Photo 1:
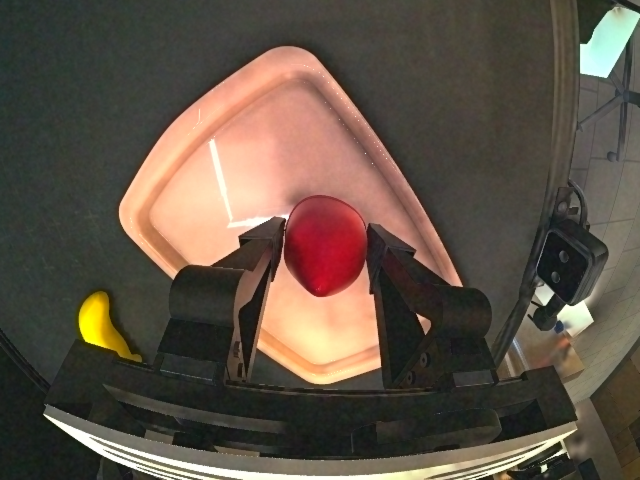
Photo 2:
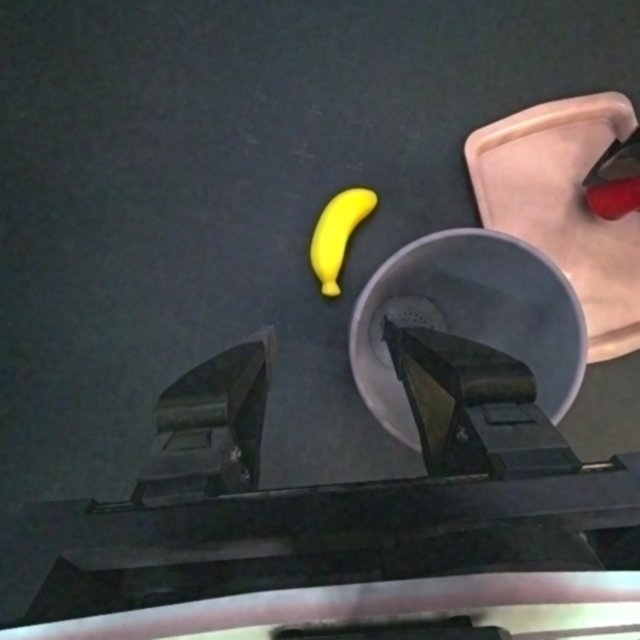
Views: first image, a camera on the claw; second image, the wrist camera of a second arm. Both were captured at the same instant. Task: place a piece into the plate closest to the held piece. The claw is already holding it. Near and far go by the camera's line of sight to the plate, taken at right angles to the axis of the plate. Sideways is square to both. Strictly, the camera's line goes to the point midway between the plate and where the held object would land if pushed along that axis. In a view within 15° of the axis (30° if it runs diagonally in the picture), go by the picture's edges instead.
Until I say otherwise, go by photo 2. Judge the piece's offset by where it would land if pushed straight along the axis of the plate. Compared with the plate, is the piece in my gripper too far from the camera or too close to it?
It's too far from the camera.
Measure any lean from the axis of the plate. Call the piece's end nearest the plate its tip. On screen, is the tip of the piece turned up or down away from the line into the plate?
down
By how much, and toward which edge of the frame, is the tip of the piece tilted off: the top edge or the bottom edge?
4° toward the bottom edge
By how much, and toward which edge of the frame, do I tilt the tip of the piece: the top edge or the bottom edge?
4° toward the top edge
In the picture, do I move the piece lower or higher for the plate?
Move it lower in the picture.
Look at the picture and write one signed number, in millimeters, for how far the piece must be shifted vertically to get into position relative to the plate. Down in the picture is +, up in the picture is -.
+18 mm
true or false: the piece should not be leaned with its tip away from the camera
false
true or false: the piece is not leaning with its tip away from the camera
true
